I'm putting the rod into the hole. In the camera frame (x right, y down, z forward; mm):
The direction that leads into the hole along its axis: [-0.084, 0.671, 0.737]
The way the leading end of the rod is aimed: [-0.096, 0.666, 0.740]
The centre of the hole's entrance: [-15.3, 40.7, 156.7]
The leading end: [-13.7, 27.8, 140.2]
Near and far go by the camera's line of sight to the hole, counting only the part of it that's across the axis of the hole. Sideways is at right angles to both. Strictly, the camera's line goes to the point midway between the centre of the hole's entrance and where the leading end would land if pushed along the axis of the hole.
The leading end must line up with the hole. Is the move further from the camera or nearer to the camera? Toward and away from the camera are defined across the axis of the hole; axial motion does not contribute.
further

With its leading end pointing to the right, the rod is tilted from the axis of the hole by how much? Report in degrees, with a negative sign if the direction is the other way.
-1

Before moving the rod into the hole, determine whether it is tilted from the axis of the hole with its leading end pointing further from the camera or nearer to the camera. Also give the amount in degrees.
0 degrees
